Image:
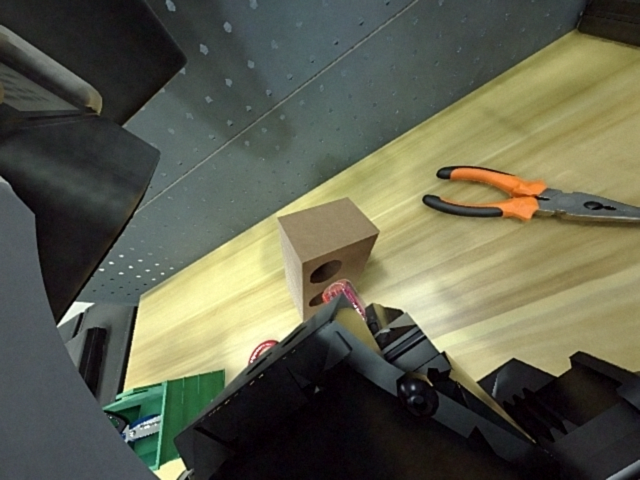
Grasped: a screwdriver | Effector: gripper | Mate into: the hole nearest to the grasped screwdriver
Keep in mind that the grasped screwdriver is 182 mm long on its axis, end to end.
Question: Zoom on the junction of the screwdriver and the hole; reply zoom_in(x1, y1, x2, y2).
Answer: zoom_in(270, 230, 370, 330)
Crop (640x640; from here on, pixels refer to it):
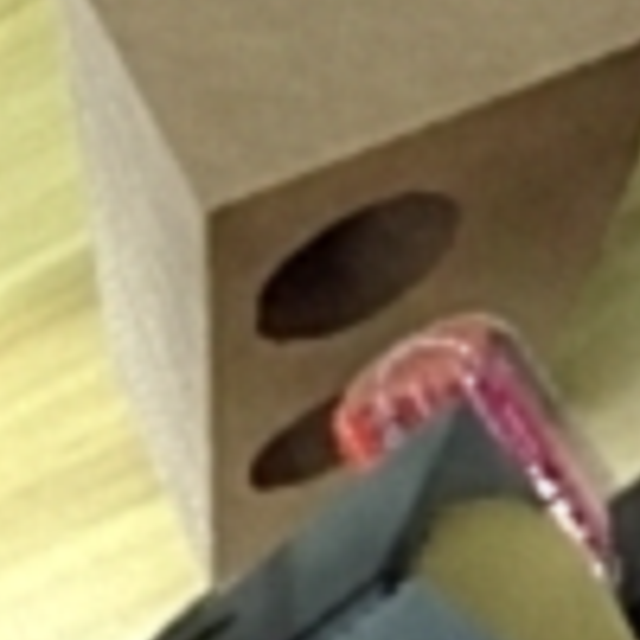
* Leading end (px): (415, 366)
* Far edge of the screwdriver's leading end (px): (432, 393)
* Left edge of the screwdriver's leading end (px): (332, 419)
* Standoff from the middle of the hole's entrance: 12.3 mm
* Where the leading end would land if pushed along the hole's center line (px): (360, 276)
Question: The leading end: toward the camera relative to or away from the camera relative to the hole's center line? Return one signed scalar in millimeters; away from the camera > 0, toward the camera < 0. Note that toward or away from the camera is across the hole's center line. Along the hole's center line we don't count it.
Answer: 1.7
